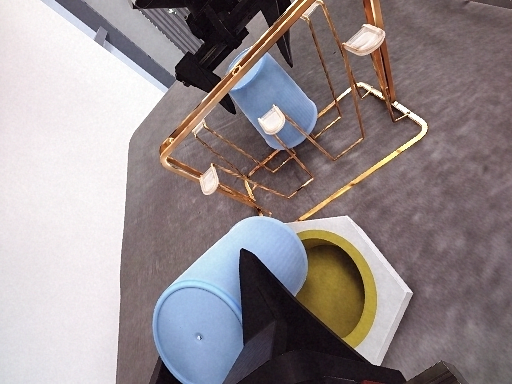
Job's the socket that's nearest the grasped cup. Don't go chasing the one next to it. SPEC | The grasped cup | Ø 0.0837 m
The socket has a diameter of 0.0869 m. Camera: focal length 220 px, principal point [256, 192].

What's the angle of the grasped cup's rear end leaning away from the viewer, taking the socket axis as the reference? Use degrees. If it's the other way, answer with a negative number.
-21

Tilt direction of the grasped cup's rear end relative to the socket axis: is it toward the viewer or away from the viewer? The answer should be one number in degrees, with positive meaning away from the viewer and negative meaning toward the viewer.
-21

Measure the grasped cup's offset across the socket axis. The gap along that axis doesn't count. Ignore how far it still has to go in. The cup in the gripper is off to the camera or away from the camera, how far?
Away from the camera, 38.4 mm.

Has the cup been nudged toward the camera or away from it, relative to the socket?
Away from it

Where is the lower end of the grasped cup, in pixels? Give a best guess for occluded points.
[262, 260]

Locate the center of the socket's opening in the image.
[312, 286]

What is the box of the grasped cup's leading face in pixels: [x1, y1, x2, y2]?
[222, 215, 307, 303]

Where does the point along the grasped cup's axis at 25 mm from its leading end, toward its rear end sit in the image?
[253, 270]

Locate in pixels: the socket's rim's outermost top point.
[315, 238]

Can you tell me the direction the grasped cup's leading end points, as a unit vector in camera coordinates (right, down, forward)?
[0.31, -0.06, 0.95]

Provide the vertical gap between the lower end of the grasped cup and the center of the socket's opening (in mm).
29.4 mm

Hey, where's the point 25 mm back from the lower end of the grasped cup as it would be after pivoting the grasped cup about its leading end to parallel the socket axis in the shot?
[245, 256]

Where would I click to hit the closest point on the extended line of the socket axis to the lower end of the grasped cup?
[297, 284]

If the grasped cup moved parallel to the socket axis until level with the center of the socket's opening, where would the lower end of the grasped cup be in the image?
[278, 263]
